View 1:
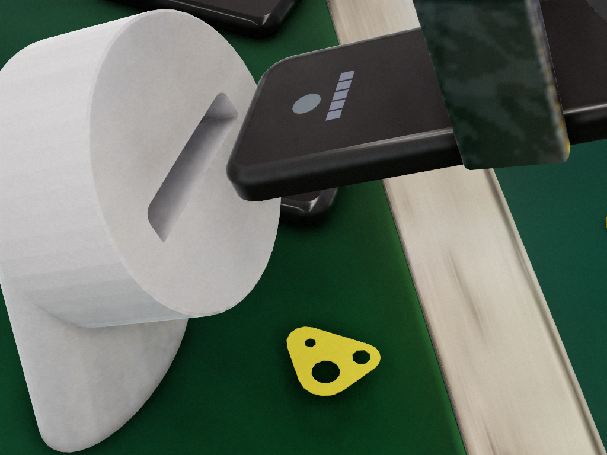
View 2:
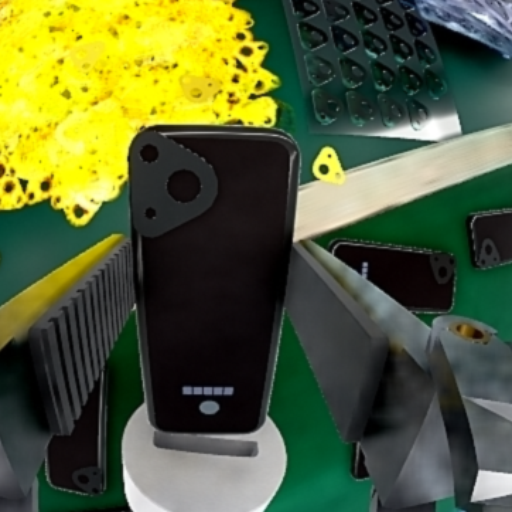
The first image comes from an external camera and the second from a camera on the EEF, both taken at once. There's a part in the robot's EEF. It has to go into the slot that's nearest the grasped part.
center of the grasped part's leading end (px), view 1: (246, 130)
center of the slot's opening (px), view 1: (193, 161)
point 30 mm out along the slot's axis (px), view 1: (293, 143)
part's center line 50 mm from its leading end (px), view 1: (440, 90)
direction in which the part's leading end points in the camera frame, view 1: [-0.89, 0.15, 0.43]
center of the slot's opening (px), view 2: (206, 445)
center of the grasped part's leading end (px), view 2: (206, 430)
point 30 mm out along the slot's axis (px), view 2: (216, 404)
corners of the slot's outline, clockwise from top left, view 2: (154, 430), (257, 441), (258, 458), (151, 447)
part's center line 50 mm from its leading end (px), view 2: (209, 330)
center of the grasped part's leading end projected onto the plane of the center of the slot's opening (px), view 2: (201, 453)
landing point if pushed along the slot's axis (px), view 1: (187, 141)
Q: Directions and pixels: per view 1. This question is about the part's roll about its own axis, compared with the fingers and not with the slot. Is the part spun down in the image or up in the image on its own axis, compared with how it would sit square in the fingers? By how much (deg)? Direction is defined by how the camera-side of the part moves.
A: down, 1°
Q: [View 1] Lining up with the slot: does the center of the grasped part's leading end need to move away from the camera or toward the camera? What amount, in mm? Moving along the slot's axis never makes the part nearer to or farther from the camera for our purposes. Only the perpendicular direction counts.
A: away, 0.9 mm
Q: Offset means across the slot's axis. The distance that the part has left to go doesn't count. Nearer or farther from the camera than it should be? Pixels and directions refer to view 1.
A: nearer
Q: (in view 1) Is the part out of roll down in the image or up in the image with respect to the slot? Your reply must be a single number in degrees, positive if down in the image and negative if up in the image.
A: 2
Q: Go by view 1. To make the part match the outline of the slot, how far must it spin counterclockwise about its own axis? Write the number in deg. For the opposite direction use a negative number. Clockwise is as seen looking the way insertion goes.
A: -2
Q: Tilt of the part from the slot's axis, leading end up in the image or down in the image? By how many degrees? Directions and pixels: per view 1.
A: down, 1°
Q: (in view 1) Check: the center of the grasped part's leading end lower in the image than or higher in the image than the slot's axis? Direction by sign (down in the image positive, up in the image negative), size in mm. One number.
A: -5.1
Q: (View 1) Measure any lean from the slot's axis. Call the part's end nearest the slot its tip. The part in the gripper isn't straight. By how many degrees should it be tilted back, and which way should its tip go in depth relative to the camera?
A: 8°, tip away from the camera
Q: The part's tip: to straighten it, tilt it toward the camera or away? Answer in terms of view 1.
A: Away, by 8°.
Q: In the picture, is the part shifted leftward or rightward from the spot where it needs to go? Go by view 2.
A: It's shifted leftward.
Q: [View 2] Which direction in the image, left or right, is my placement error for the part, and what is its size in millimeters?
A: Left, 1.4 mm
